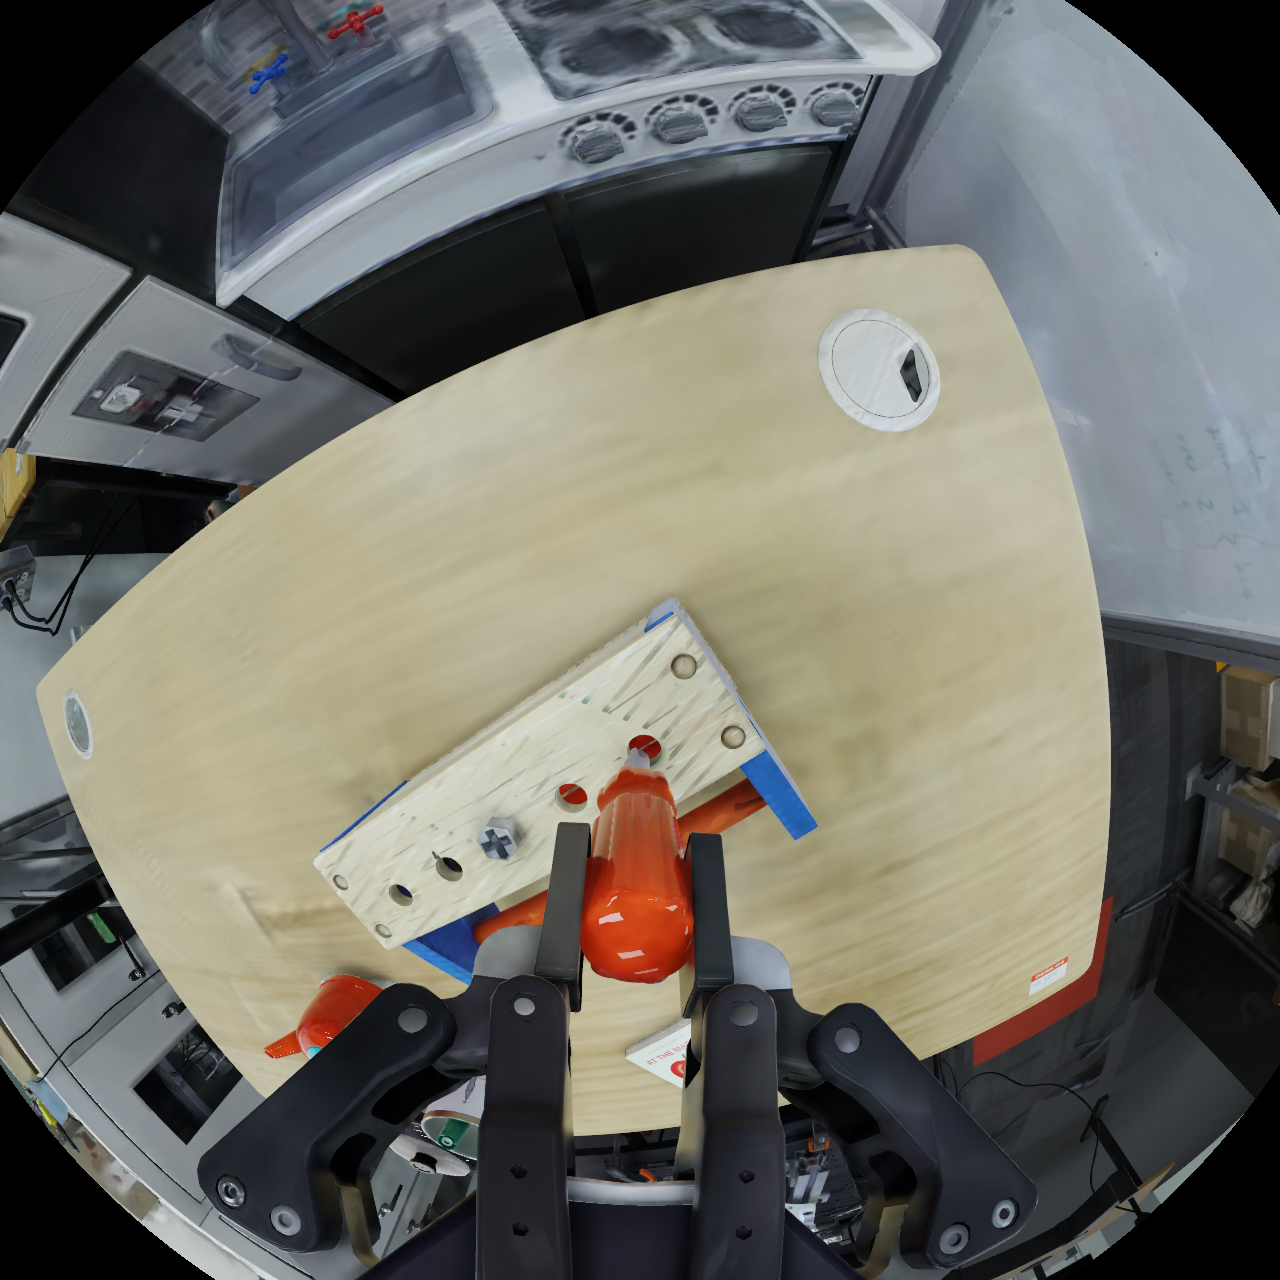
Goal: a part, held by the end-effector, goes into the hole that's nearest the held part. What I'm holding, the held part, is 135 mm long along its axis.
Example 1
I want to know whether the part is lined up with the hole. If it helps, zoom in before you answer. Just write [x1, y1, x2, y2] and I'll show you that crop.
[590, 710, 690, 810]
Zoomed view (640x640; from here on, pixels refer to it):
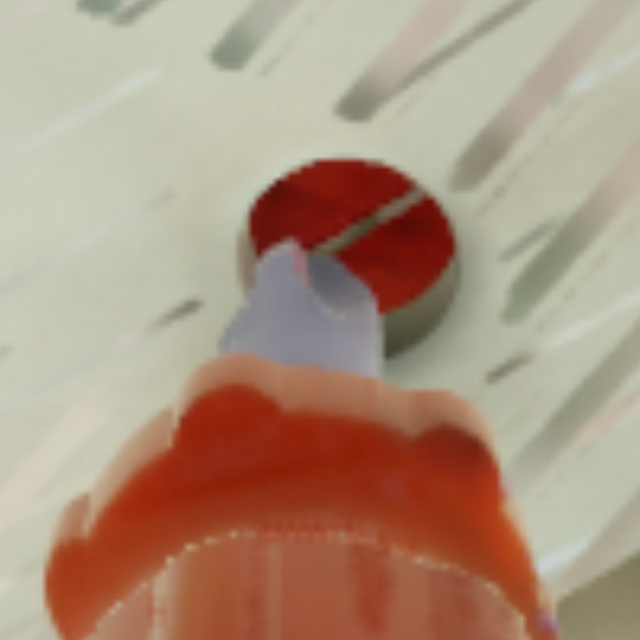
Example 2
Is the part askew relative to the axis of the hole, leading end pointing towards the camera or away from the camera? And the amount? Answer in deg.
4.6° away
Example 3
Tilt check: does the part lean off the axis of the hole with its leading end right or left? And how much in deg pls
3.3° left
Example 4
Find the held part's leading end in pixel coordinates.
[298, 275]
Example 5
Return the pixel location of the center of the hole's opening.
[346, 262]
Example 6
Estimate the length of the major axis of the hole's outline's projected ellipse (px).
220
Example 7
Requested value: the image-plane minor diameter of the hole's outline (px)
203
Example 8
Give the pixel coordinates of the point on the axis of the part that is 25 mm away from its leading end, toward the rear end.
[301, 392]
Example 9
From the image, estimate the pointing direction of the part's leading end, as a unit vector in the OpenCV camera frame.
[-0.01, -0.07, 1.00]
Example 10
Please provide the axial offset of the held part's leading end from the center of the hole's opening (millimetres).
2
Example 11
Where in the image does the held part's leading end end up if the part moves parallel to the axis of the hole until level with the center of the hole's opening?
[300, 266]
